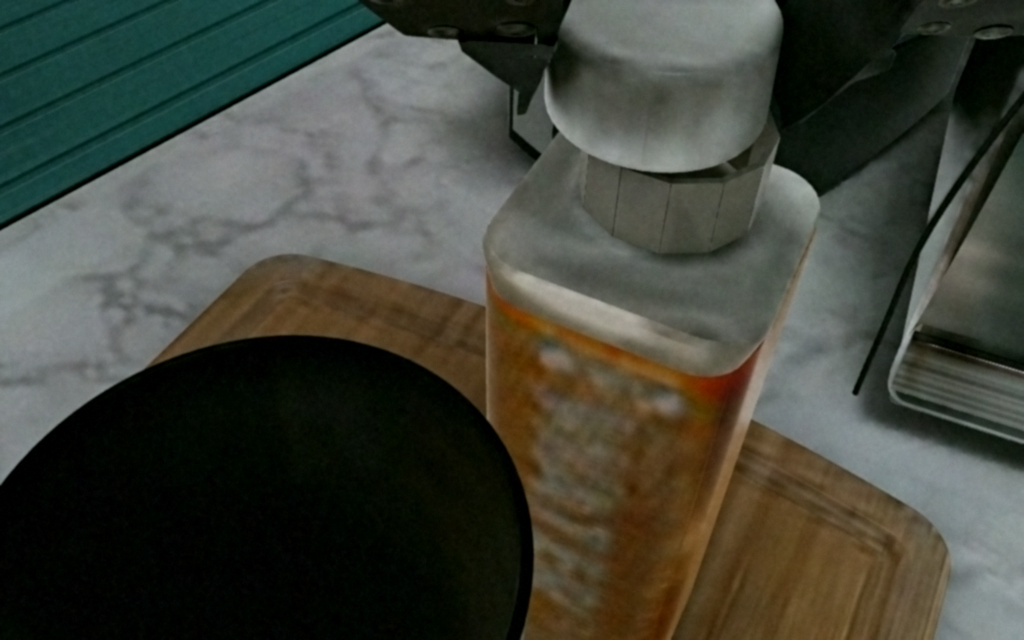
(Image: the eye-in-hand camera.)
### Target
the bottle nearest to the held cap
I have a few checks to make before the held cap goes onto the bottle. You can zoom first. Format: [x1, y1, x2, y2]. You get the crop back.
[380, 0, 850, 470]
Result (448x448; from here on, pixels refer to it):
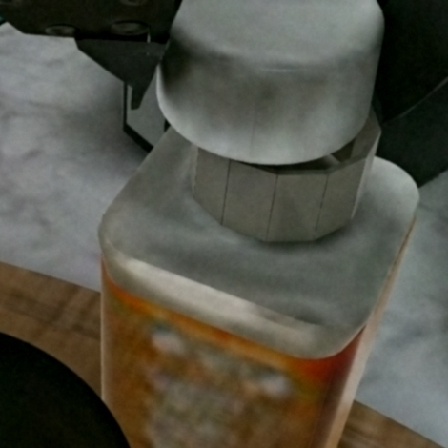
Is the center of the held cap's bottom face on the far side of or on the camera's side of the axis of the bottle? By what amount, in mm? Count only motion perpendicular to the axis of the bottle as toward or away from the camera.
far side, 2 mm
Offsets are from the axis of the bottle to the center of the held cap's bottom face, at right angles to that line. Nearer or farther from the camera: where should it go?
nearer
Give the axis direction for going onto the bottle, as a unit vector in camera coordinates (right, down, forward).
[-0.02, 0.68, 0.74]
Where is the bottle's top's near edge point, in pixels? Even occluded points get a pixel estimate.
(278, 175)
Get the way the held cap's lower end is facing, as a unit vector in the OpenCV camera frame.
[-0.02, 0.67, 0.74]
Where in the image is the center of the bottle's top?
(287, 116)
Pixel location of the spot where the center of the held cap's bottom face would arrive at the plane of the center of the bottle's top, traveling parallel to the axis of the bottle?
(260, 107)
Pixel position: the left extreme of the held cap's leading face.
(157, 86)
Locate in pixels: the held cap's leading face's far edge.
(272, 42)
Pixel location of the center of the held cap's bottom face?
(261, 100)
